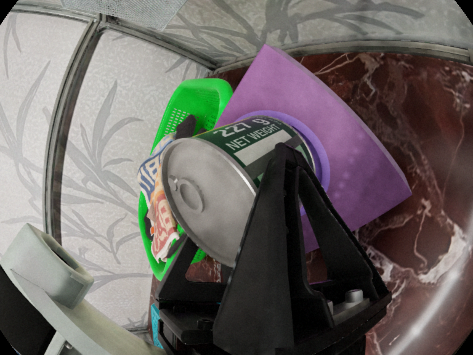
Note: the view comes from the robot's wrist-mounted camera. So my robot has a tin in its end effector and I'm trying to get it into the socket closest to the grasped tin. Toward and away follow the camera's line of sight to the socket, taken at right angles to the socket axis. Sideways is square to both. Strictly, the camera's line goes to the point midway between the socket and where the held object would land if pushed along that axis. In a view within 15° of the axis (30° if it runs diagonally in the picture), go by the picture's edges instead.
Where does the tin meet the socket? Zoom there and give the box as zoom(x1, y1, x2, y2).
zoom(160, 50, 370, 260)
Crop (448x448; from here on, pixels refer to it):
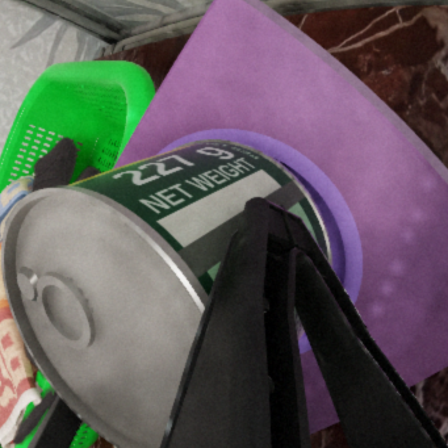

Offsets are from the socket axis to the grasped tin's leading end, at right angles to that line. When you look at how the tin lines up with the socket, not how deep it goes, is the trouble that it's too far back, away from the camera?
No

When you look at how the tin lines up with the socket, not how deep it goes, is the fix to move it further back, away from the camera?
Yes

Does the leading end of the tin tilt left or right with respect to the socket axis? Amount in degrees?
right, 7 deg

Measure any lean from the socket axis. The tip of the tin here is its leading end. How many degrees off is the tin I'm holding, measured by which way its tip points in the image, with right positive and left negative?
7°

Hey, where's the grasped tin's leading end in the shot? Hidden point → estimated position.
[224, 251]

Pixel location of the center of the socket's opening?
[234, 256]

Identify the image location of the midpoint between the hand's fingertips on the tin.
[176, 287]

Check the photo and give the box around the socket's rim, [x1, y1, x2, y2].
[140, 146, 345, 347]

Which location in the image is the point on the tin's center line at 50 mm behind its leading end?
[120, 326]

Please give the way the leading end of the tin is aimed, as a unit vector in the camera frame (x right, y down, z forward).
[0.61, -0.40, 0.68]

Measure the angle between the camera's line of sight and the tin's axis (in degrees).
39 deg

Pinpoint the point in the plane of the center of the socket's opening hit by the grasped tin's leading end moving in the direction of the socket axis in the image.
[234, 240]

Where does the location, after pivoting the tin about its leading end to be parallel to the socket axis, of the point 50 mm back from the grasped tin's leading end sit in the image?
[139, 339]
